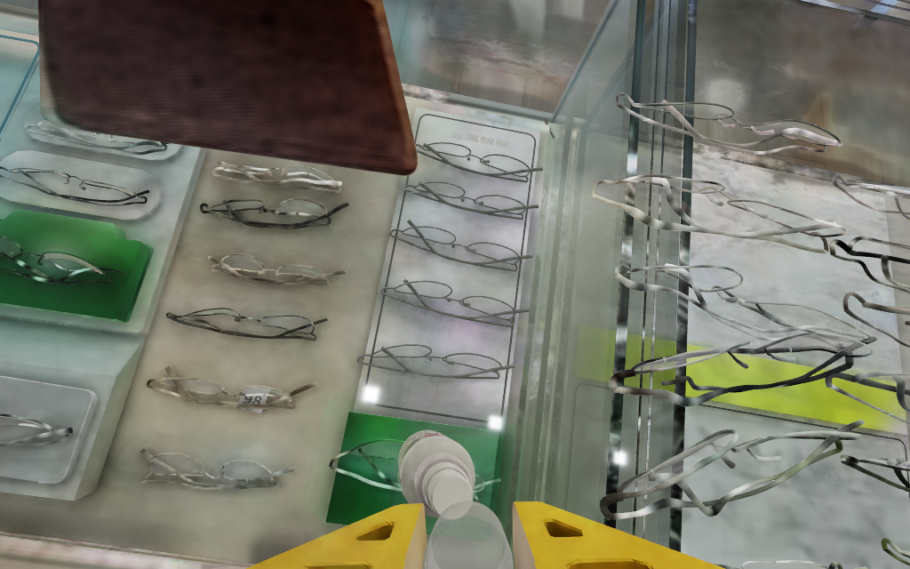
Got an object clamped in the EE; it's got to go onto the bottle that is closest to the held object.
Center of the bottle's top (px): [452, 497]
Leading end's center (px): [468, 541]
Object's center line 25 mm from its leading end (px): [467, 566]
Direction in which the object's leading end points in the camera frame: [0.03, 0.33, 0.94]
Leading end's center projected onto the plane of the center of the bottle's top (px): [452, 511]

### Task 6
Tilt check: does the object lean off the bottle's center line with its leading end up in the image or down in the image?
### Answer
Down

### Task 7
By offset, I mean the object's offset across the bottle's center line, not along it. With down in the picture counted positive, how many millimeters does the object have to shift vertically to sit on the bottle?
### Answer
-4 mm

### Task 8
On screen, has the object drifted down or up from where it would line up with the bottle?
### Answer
Down

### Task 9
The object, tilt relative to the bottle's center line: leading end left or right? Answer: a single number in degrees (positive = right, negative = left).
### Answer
7.8
